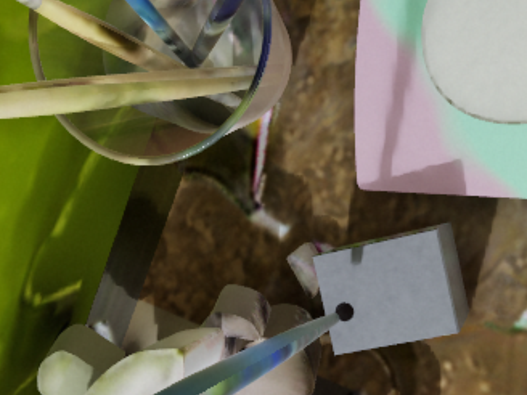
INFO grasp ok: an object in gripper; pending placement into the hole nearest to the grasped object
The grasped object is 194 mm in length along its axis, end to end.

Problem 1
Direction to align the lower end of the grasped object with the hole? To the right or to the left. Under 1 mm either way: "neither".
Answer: neither
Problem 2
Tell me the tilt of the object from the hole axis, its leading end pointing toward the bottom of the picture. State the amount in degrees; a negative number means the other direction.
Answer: +1.1
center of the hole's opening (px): (344, 311)
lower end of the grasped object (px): (333, 318)
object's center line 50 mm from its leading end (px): (288, 345)
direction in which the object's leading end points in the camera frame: [0.27, -0.13, 0.95]
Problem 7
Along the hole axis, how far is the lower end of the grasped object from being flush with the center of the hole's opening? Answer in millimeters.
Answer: Can't tell exactly from nearly end-on: roughly 10 to 38 mm. A look from the side would help.
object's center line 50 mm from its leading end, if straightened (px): (288, 349)
